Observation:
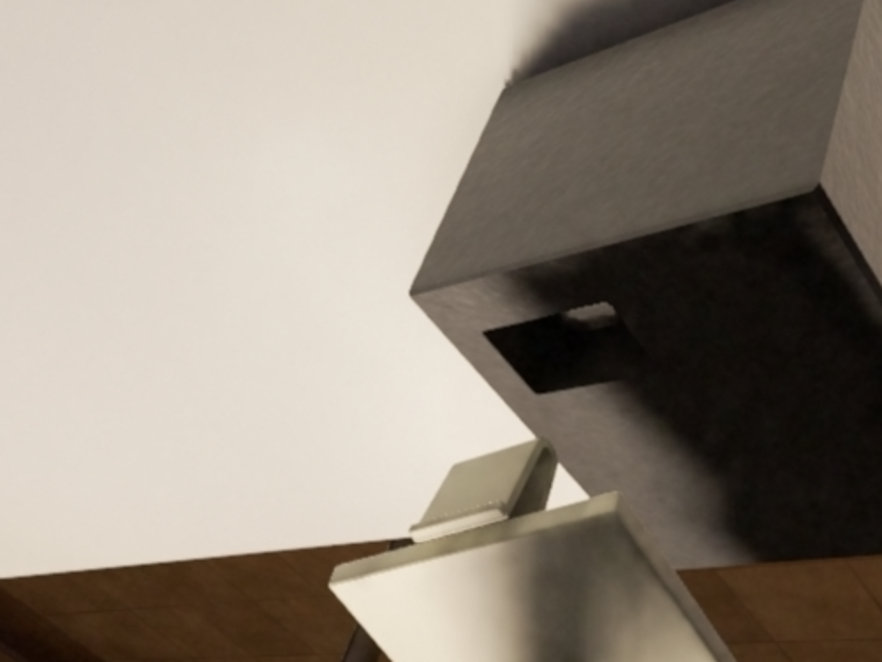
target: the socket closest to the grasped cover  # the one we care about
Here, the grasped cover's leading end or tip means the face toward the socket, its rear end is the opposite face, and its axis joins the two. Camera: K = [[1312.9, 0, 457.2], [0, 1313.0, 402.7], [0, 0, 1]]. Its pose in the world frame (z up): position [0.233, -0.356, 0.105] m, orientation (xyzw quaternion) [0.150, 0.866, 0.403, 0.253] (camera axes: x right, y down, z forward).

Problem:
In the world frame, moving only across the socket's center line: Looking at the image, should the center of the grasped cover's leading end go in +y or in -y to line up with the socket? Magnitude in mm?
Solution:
2 mm +y

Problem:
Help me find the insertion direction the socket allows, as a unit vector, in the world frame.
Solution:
[0.00, 0.00, -1.00]

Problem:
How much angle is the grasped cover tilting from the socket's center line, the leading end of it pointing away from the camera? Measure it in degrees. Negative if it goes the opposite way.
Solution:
+14

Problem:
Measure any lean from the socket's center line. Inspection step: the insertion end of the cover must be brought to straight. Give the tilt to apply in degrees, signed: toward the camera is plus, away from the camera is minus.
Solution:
14°

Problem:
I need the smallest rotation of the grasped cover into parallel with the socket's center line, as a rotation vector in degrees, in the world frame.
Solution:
[-11, 9, 0]

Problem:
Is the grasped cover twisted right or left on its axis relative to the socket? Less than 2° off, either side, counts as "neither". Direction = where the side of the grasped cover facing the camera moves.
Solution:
neither

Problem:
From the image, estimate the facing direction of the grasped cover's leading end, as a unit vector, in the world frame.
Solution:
[0.15, 0.18, -0.97]

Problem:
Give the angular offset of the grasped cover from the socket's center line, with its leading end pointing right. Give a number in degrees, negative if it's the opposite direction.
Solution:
0

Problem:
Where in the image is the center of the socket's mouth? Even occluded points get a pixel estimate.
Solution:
(569, 351)

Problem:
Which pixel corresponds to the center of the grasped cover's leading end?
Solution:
(507, 456)

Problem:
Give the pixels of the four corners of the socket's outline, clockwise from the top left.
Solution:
(479, 331), (607, 301), (662, 372), (535, 395)

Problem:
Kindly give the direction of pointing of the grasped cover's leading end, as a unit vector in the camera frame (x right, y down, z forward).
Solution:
[0.27, -0.63, 0.73]

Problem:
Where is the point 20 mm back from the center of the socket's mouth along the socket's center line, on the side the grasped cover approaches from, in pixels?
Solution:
(506, 527)

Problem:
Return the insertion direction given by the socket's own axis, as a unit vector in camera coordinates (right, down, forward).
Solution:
[0.32, -0.78, 0.55]

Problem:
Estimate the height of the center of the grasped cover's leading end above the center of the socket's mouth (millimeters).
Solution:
13

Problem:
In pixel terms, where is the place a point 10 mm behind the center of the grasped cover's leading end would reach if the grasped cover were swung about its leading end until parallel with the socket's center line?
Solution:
(472, 550)

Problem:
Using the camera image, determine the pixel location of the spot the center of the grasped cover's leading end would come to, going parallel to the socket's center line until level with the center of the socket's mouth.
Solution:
(550, 341)
